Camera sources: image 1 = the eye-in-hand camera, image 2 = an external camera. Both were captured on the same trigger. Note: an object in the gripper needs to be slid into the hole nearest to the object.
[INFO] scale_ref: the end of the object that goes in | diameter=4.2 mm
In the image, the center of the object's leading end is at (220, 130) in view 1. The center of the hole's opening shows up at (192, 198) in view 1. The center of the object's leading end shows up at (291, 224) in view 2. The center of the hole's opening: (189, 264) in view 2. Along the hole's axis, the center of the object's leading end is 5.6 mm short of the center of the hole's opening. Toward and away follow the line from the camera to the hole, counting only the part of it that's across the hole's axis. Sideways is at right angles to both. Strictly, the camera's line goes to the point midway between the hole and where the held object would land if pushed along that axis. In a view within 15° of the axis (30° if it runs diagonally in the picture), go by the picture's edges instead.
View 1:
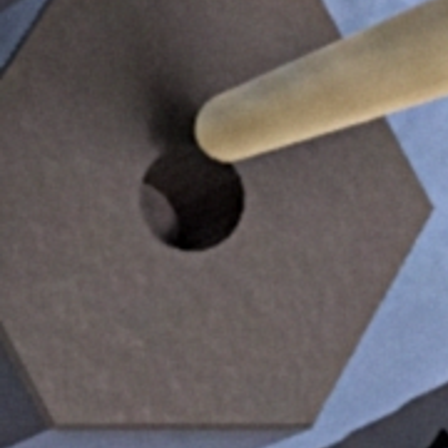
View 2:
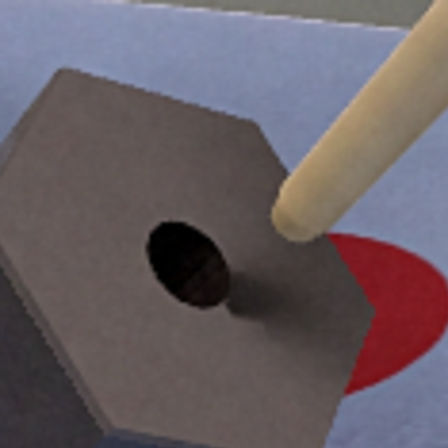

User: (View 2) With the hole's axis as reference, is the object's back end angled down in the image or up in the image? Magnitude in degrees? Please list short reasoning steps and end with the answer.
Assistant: Leading end at (291, 224)
10 mm back along its center line: (419, 82)
If it were straight, that would be at (429, 96)
The difference has a component of 17.2 px up in the image
At about 18.31 px/mm, that's 17.2 / 18.31 = 0.9 mm
Its back end leans asin(0.9 / 10) = 5° that way, so its leading end points down in the image
So: 5° up
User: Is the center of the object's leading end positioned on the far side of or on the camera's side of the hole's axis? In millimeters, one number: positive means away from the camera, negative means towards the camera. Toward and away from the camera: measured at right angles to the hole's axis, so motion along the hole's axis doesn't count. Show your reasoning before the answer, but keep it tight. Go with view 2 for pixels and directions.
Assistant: View 2: leading end at (291, 224), hole at (189, 264)
View 1: leading end at (220, 130), hole at (192, 198)
Let g be the gap along the axis, d the offset away from view 2's camera, and s the offset downward in view 2
s ≈ 2.6 mm
In view 2 it looks 5.3 mm out along the axis: 0.82 g + 0.57 d - 0.01 s = 5.3
In view 1 it looks 3.0 mm out along the axis: 0.42 g - 0.65 d + 0.63 s = 3.0
Solving: g = 5.5 mm, d = 1.5 mm
So: 1.5
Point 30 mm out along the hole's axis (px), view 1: (413, 84)
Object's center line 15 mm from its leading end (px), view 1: (315, 94)
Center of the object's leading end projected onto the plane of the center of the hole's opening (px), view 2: (226, 284)
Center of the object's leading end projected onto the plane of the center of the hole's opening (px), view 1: (182, 151)
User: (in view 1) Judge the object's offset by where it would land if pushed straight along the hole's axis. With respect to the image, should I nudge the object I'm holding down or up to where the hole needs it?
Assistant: down
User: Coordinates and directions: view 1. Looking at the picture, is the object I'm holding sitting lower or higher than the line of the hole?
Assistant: higher
